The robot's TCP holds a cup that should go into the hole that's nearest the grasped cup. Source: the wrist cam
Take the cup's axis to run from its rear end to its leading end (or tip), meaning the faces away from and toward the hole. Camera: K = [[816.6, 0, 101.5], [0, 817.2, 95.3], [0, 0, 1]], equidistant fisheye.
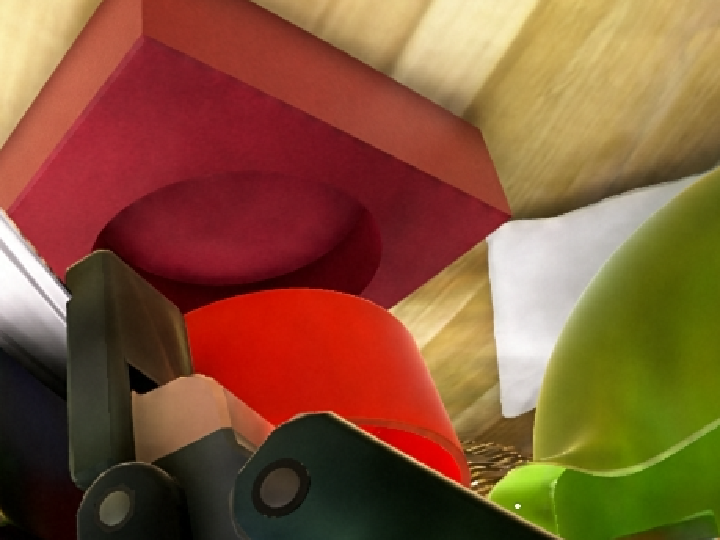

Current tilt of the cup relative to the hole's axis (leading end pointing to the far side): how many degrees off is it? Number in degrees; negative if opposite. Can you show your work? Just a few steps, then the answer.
If it were straight, the cup would be seen about 64° from end-on
It's seen about 53° from end-on
Its rear end leans 64 - 53 = 11° to the near side, so its leading end points to the far side
Answer: 11
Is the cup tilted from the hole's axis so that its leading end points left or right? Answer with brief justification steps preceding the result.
Leading end at (264, 397)
10 mm back along its center line: (270, 433)
If it were straight, that would be at (267, 438)
The difference has a component of 3.6 px right
At about 4.69 px/mm, that's 3.6 / 4.69 = 0.8 mm
Its rear end leans asin(0.8 / 10) = 5° that way, so its leading end points left
Answer: Left
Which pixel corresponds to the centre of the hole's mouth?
(236, 270)
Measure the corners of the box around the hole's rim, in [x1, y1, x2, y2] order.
[88, 170, 382, 344]
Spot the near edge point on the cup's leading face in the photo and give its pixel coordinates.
(253, 287)
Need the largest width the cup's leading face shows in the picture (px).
318
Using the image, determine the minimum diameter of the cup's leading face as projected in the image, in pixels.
190
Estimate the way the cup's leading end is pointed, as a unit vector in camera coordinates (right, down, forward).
[0.00, -0.51, 0.86]
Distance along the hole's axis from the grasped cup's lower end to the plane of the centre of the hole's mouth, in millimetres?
36.3 mm
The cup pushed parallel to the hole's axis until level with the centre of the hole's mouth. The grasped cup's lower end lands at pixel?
(252, 266)
